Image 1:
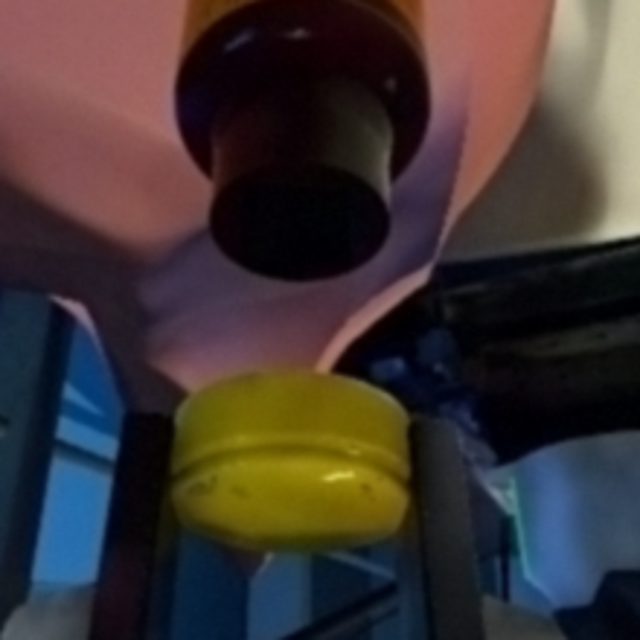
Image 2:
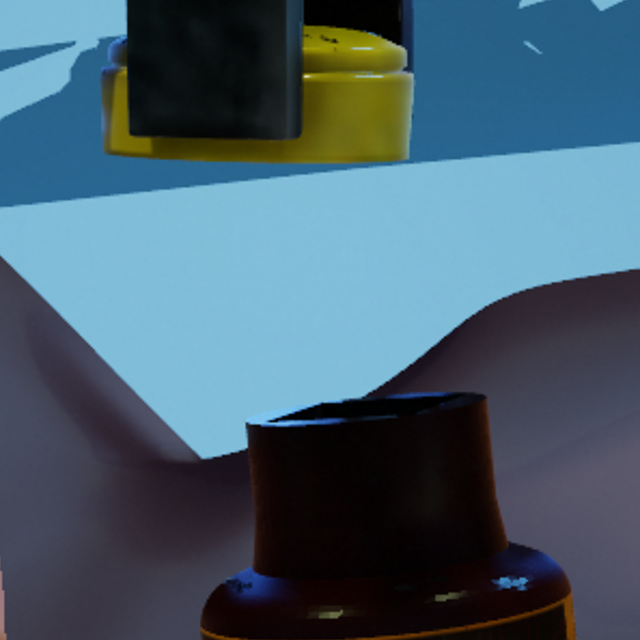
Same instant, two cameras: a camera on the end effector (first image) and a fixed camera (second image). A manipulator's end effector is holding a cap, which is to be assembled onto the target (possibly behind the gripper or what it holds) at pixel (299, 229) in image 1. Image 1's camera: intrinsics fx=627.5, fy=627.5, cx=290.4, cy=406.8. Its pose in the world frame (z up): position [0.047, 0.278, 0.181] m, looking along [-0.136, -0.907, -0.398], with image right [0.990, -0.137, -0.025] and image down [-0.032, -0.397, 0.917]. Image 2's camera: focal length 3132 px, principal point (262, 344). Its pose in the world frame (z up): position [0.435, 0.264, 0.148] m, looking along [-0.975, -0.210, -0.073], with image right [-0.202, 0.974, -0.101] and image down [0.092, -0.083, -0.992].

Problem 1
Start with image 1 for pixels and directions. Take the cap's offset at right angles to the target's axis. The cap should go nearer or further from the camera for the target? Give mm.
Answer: Nearer, 11.8 mm.

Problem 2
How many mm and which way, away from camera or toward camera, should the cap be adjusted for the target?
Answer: 11.8 mm toward the camera.

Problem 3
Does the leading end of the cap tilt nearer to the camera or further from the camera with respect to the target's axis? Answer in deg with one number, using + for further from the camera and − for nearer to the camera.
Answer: 7

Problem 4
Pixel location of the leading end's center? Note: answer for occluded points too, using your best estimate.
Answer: (292, 435)

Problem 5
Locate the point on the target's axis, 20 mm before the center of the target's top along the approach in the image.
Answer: (296, 328)

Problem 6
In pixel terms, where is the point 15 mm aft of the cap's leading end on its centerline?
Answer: (289, 518)

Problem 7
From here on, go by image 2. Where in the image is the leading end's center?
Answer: (255, 155)

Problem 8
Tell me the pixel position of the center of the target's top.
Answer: (365, 408)

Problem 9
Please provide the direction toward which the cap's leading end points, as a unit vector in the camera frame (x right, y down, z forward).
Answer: [-0.02, 0.99, 0.11]

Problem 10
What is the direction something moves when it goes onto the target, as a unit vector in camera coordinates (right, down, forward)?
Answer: [0.10, 0.99, 0.07]

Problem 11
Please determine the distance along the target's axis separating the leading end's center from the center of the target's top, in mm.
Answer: 34.2 mm

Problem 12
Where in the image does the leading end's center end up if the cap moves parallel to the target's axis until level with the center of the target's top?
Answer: (281, 413)

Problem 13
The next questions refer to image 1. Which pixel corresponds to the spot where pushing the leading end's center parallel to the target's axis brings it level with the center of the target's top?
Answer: (296, 269)

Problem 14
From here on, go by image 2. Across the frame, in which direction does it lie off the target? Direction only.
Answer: left

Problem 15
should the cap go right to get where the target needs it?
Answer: yes
